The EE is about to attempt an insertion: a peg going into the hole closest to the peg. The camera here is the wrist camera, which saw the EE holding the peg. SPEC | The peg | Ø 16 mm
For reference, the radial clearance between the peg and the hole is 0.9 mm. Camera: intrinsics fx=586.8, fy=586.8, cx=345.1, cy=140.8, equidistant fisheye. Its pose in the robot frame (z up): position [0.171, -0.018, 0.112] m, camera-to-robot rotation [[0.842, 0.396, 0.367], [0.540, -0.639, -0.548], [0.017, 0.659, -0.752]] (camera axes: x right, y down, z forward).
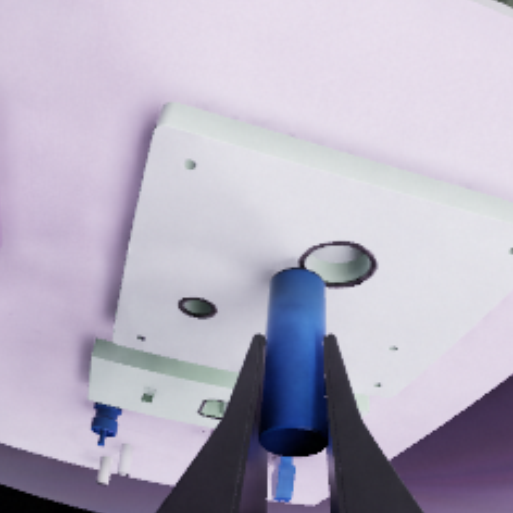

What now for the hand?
Tilt the peg's rear end 8 degrees away from the camera, pivoting on its leading end. Shift the peg 11.2 mm right and 6.8 mm toward the camera. Then guide it straight in.
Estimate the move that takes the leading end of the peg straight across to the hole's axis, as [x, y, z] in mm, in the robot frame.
[6.3, 11.5, 0.0]
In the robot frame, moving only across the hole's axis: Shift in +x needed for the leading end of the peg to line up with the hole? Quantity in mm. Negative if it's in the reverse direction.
6.3
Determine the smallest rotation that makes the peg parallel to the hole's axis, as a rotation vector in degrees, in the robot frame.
[8, 3, 0]
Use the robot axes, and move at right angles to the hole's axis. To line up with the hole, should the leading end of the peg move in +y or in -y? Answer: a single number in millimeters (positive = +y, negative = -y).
11.5
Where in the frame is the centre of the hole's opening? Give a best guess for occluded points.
[337, 265]
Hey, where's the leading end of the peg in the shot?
[297, 285]
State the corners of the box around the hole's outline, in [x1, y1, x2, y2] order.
[305, 245, 370, 284]
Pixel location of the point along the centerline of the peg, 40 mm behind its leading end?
[294, 407]
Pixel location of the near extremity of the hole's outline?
[339, 245]
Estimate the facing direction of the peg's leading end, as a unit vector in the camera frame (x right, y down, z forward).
[-0.04, -0.55, 0.84]
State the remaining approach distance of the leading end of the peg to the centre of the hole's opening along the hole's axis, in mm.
2.4 mm
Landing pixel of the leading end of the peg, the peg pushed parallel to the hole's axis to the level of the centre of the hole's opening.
[297, 279]
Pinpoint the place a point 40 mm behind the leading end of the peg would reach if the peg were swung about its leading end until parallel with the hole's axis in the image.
[292, 417]
